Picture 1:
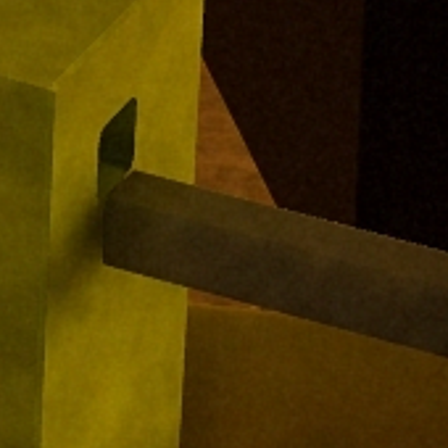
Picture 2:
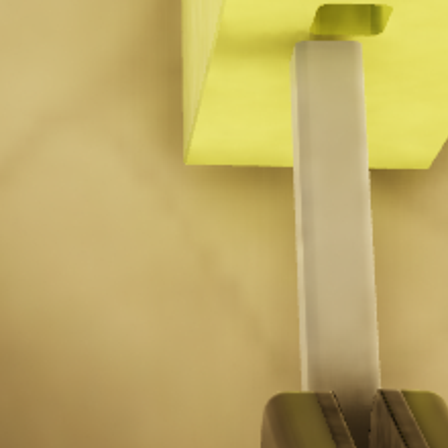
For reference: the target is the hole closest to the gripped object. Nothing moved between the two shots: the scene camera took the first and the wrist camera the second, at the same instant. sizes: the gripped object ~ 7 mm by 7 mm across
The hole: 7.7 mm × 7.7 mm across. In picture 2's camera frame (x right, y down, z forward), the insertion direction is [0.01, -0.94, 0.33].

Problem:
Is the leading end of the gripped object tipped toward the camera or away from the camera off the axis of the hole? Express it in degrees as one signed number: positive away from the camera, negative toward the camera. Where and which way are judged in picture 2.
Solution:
1
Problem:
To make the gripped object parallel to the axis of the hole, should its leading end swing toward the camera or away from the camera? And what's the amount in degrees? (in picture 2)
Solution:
1 deg toward
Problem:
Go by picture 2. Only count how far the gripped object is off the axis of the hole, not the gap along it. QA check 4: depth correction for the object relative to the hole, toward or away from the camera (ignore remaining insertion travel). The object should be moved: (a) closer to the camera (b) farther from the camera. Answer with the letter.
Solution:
a
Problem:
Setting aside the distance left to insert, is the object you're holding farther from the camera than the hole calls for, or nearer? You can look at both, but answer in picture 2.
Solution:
Farther
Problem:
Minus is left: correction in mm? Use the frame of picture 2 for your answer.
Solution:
2.8 mm
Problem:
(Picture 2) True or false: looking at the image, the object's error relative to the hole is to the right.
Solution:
False
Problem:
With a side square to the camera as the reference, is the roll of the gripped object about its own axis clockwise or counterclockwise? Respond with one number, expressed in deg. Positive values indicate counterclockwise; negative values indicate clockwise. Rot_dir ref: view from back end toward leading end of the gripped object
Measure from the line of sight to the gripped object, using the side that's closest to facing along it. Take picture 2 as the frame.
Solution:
-9
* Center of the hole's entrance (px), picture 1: [116, 149]
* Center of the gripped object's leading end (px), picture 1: [120, 217]
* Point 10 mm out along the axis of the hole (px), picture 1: [219, 178]
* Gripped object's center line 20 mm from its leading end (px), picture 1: [328, 273]
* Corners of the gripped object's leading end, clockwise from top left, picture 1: [137, 164], [137, 230], [102, 270], [103, 203]
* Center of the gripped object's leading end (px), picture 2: [325, 55]
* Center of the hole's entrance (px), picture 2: [350, 20]
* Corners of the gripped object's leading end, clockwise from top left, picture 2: [295, 40], [363, 40], [353, 69], [288, 68]
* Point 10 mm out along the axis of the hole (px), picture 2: [354, 110]
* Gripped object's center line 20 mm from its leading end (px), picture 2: [333, 234]
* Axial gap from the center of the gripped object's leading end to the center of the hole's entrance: 1.5 mm
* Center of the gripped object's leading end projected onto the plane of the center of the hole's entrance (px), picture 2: [324, 42]
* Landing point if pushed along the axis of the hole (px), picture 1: [105, 213]
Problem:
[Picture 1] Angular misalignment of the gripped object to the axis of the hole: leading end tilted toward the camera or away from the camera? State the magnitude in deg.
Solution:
1 deg away
